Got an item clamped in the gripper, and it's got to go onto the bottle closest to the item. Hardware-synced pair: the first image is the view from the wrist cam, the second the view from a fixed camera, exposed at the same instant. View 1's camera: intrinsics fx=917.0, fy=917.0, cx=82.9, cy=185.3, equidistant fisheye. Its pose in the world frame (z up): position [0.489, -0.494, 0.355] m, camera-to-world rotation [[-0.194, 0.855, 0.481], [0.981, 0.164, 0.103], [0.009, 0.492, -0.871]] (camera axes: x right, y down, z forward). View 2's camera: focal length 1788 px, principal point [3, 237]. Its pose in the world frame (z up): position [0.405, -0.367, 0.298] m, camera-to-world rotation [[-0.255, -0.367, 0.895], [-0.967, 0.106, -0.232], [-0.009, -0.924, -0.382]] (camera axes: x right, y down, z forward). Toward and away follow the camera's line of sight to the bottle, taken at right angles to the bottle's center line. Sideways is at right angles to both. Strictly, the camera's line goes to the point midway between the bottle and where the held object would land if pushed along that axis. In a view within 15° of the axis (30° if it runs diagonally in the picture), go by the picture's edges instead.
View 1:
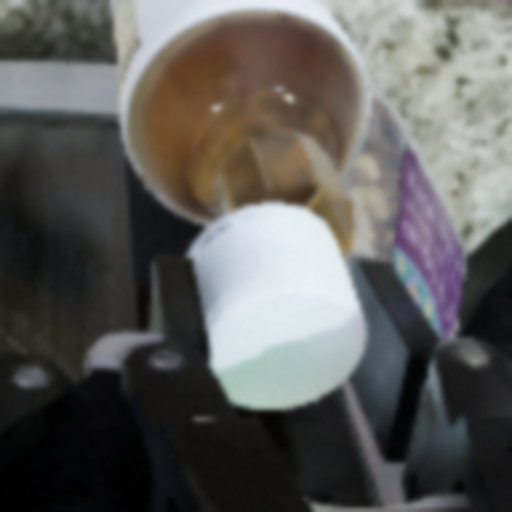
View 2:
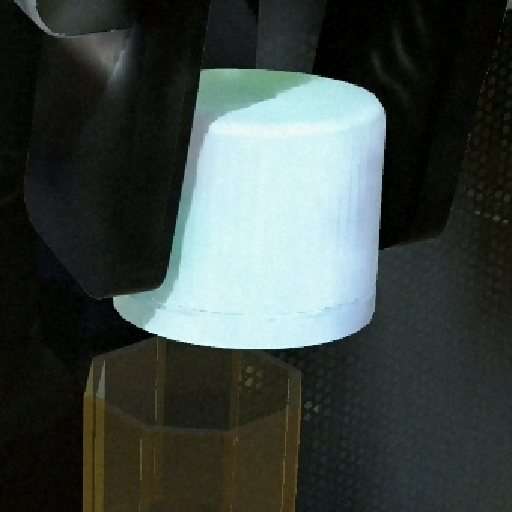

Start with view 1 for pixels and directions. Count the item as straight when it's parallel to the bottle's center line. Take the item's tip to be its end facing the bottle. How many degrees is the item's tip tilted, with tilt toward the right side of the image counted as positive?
4°
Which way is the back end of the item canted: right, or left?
It's canted left.
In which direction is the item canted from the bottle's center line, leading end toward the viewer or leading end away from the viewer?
Toward
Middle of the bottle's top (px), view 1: [296, 235]
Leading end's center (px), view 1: [261, 267]
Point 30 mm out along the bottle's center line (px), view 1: [330, 328]
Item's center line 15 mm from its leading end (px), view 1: [271, 320]
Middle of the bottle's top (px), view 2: [193, 383]
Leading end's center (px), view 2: [242, 303]
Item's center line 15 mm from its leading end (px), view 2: [247, 177]
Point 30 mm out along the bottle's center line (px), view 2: [202, 132]
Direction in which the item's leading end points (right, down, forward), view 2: [0.00, 0.96, 0.30]
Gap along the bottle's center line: 7.1 mm
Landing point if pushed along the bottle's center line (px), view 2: [239, 359]
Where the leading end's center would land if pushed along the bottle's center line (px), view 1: [255, 247]
